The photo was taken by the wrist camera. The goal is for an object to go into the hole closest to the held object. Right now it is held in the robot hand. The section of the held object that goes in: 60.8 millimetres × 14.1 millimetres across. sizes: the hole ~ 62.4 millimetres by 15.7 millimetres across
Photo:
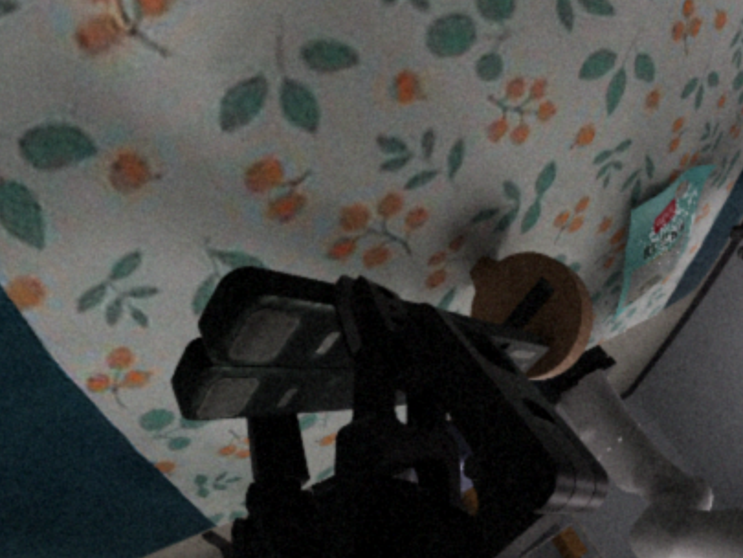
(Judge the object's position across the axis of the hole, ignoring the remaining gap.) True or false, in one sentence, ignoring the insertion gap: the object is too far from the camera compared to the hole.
False, it is not too far from the camera.

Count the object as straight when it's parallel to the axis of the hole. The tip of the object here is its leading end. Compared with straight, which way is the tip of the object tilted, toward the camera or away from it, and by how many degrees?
Away from the camera, 8.4°

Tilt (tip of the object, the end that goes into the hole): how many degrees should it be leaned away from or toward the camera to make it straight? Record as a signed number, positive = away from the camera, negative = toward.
-8.4°

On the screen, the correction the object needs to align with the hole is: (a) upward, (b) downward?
(a) upward

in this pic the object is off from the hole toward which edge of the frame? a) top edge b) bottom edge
b

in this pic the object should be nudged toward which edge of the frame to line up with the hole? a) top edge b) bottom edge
a
